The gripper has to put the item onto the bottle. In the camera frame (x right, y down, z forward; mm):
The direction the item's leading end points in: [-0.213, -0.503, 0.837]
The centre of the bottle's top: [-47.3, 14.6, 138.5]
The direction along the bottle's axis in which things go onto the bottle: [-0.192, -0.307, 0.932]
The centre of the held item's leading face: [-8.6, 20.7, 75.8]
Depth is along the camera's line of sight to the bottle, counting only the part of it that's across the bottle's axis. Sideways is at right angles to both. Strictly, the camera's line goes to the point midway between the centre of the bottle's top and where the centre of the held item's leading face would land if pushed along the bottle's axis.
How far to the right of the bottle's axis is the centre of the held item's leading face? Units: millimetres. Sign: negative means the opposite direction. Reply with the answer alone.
23.3

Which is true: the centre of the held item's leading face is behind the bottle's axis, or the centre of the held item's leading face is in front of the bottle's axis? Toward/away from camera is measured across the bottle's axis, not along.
in front

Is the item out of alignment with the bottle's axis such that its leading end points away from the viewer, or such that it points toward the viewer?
toward

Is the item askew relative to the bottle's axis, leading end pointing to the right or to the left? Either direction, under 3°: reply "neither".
left
